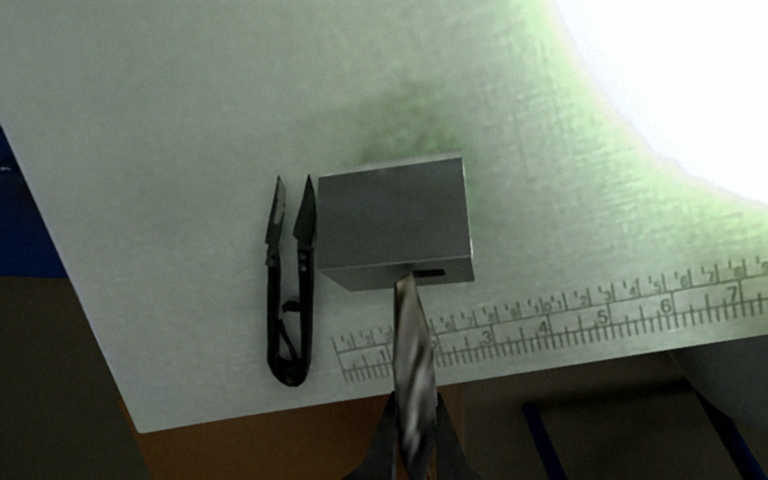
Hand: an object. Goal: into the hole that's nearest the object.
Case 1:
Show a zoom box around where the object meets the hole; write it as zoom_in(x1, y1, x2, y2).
zoom_in(330, 210, 480, 360)
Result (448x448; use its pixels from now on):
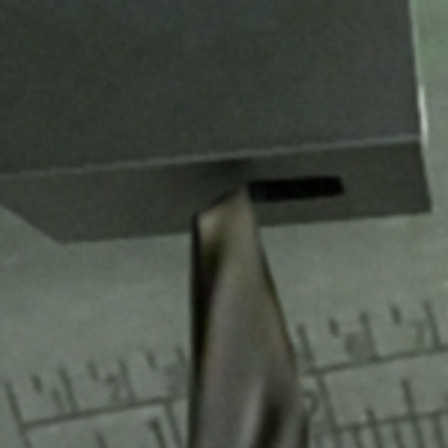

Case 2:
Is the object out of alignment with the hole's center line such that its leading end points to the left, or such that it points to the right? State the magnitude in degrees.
1° right

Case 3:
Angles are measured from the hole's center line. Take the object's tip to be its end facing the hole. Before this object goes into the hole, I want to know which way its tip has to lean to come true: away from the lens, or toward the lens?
Away from the lens

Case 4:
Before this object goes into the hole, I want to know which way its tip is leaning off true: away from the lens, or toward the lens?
Toward the lens

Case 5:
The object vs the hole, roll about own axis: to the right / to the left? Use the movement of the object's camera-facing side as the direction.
Right

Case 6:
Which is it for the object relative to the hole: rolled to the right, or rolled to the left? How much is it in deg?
17° right

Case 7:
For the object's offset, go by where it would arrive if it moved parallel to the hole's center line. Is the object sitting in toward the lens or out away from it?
in

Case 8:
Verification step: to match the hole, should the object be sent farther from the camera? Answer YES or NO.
YES

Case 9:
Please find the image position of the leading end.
[231, 184]

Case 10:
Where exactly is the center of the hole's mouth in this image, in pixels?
[291, 189]

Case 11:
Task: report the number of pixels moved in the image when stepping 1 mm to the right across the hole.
9.7

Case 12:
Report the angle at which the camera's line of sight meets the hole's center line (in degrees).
76

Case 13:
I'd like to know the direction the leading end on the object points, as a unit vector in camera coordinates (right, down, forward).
[-0.04, -1.00, 0.08]

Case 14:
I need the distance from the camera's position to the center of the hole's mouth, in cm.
14.0 cm

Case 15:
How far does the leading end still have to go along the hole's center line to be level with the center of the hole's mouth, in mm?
1 mm

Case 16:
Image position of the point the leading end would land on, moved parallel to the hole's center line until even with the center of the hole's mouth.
[230, 174]
